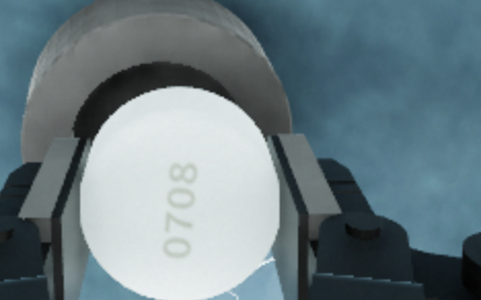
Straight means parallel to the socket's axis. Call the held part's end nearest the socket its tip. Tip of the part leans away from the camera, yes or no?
Yes
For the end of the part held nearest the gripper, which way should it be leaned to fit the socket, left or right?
right
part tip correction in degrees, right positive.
-4
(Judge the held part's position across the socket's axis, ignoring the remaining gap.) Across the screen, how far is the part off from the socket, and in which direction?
3.1 mm to the right
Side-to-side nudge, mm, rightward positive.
-3.1 mm
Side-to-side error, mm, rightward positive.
3.1 mm
